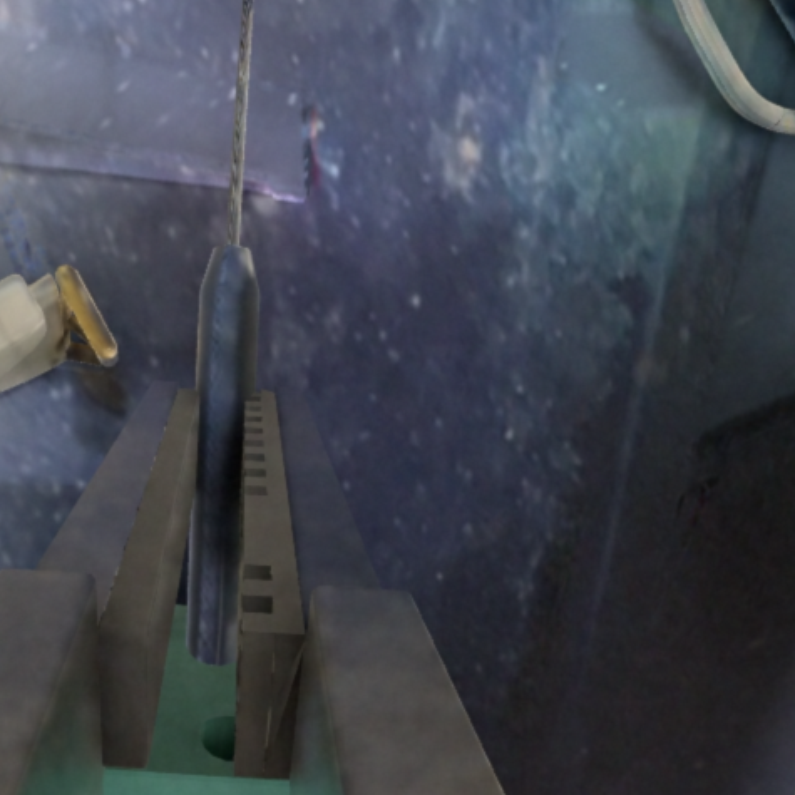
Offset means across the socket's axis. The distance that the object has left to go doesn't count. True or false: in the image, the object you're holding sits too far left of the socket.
True
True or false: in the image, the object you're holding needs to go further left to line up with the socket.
False
